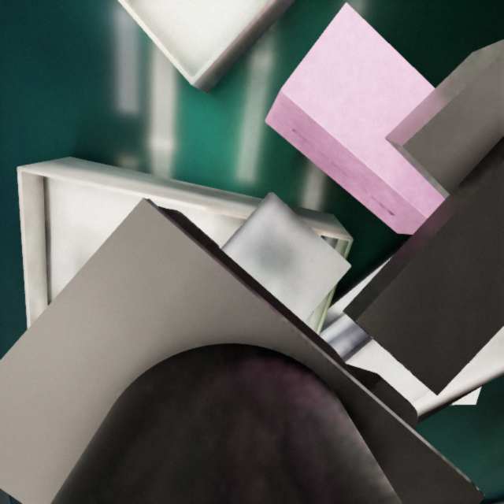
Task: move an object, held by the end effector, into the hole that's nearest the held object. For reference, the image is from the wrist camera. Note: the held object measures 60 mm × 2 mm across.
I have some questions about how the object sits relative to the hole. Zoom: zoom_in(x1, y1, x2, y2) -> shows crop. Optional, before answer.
zoom_in(200, 100, 430, 330)
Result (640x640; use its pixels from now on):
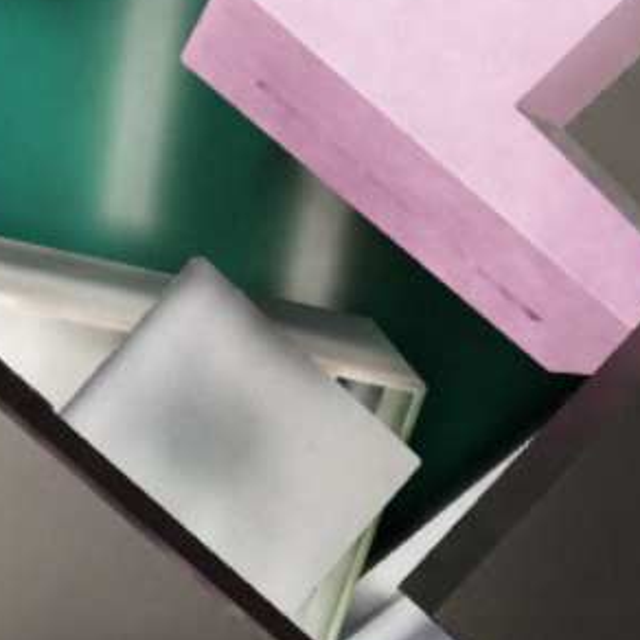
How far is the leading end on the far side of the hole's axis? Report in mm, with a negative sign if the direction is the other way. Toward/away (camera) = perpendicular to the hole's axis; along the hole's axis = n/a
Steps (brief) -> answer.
Leading end at (312, 359), hole at (403, 205)
Gap along the axis ≈ 24.3 mm
Pushed straight in, it lands at (388, 258)
Its miss has a component of 51.4 px to the far side
Scale that way ≈ 1.86 px/mm
Offset = 51.4 / 1.86 = 27.6 mm
Answer: +27.6
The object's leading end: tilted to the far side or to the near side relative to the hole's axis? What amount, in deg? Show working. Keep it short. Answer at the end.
If it were straight, the object would be seen about 81° from end-on
It's seen about 78° from end-on
Its tail end leans 81 - 78 = 3° to the near side, so its leading end points to the far side
Answer: 3° to the far side
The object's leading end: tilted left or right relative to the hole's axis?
Right
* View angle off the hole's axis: 70°
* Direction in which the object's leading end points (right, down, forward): [0.66, -0.75, 0.04]
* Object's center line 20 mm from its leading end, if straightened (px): (249, 442)
